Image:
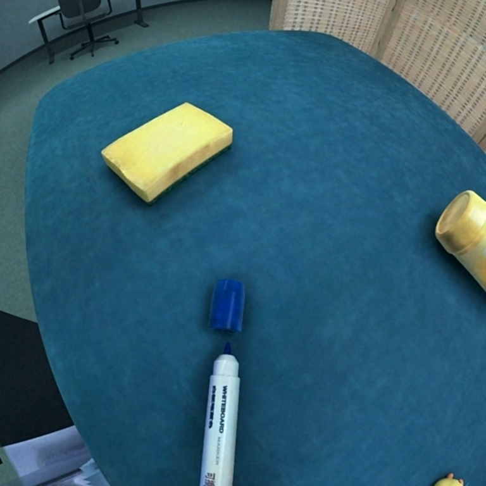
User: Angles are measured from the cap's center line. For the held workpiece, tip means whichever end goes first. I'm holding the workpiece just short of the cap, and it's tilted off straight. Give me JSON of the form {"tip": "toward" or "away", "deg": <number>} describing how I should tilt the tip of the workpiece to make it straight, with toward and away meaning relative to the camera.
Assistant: {"tip": "toward", "deg": 14.9}

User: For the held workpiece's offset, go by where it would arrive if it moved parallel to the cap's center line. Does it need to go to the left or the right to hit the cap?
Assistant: left

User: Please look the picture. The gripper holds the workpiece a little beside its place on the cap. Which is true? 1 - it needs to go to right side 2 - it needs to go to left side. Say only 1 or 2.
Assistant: 2

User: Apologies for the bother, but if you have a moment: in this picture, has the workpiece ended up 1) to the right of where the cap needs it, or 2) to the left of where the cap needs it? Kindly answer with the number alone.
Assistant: 1
